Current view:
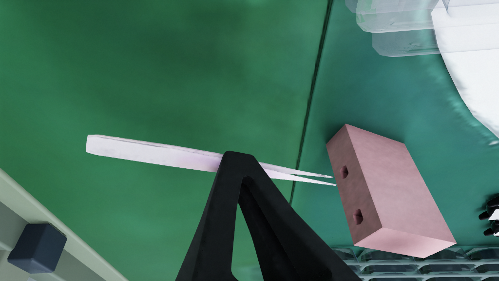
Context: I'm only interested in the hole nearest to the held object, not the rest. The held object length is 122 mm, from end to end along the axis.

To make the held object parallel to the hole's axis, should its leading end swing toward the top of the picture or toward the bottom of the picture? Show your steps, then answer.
Leading end at (334, 181)
50 mm back along its center line: (254, 168)
If it were straight, that would be at (252, 159)
The difference has a component of 8.2 px toward the bottom of the picture
At about 2.04 px/mm, that's 8.2 / 2.04 = 4.0 mm
Its tail end leans asin(4.0 / 50) = 5° that way, so its leading end points toward the top of the picture
Final answer: Down

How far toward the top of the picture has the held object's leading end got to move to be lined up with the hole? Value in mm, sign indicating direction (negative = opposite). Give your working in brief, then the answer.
Leading end at (334, 181), hole at (344, 172)
Gap along the axis ≈ 6.6 mm
Pushed straight in, it lands at (343, 183)
Its miss has a component of 10.9 px toward the bottom of the picture
Scale that way ≈ 1.77 px/mm
Offset = 10.9 / 1.77 = 6.2 mm
Final answer: +6.2

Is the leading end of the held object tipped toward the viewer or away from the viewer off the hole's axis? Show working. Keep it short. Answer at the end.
If it were straight, the held object would be seen about 54° from end-on
It's seen about 49° from end-on
Its tail end leans 54 - 49 = 5° toward the viewer, so its leading end points away from the viewer
Final answer: Away
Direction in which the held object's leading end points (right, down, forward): [0.89, 0.18, 0.41]
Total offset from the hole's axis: 6.6 mm
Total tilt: 7°
